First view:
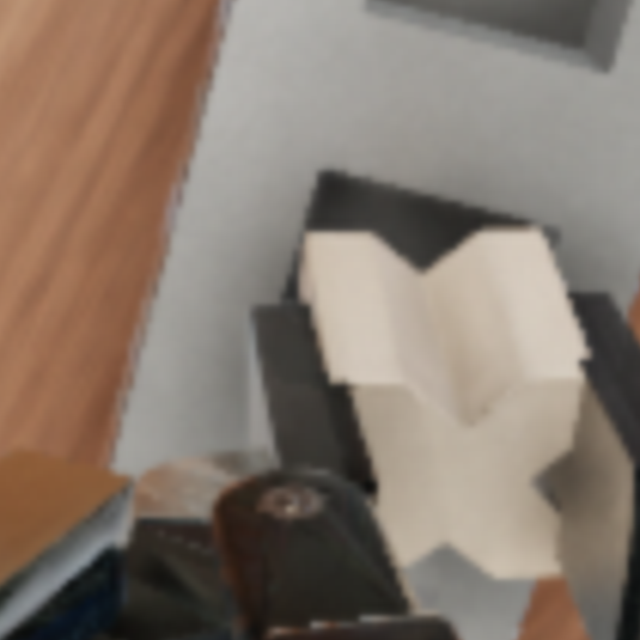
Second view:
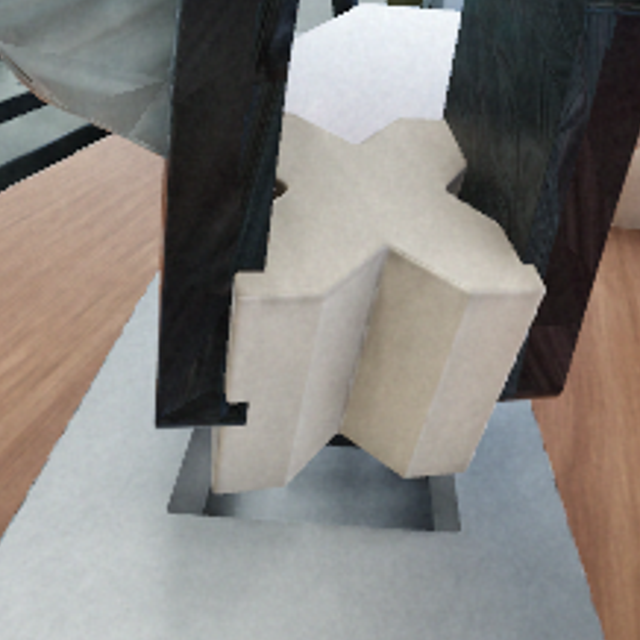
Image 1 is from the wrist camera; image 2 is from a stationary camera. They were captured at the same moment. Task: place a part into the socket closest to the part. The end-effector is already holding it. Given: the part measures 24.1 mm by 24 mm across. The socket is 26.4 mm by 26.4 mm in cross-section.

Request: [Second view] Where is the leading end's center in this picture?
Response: (326, 373)

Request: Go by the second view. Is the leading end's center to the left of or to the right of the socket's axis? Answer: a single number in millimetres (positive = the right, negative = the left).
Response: 0.1

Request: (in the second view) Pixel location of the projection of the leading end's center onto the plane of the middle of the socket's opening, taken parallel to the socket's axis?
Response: (323, 417)

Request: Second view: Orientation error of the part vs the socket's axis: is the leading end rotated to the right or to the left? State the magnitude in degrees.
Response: left, 7°

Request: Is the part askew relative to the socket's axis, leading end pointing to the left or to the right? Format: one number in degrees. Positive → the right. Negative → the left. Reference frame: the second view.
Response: -7

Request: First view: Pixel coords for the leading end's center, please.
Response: (414, 329)

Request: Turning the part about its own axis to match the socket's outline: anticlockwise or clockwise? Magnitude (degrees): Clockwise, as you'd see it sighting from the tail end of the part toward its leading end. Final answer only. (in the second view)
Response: clockwise, 14°

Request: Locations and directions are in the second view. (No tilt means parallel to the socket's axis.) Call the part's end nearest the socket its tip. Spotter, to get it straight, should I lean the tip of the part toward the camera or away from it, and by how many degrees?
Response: Toward the camera, 15°

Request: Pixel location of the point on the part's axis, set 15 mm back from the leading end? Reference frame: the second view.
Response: (350, 270)

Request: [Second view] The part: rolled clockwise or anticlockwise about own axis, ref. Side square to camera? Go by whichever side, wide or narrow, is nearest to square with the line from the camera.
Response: anticlockwise

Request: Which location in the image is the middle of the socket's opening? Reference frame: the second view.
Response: (322, 420)

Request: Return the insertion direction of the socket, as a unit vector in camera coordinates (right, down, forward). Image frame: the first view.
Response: [0.05, -0.24, 0.97]

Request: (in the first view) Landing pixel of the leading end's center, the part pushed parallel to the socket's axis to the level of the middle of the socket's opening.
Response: (408, 313)

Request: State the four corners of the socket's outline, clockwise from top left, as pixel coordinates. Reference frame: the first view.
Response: (318, 166), (563, 229), (488, 458), (252, 401)

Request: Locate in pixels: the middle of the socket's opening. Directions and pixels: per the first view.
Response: (407, 317)

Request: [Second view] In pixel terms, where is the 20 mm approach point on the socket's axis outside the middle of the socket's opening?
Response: (331, 249)

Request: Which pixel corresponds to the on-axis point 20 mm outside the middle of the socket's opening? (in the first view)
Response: (427, 383)

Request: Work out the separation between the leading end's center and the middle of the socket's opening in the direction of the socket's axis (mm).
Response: 5.4 mm

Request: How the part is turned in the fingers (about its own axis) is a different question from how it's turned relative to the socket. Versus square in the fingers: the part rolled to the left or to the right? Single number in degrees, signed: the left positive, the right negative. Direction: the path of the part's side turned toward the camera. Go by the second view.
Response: 1

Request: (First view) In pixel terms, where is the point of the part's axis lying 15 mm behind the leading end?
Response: (436, 420)

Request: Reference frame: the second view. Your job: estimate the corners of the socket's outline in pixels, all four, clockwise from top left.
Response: (224, 337), (437, 352), (462, 536), (164, 512)
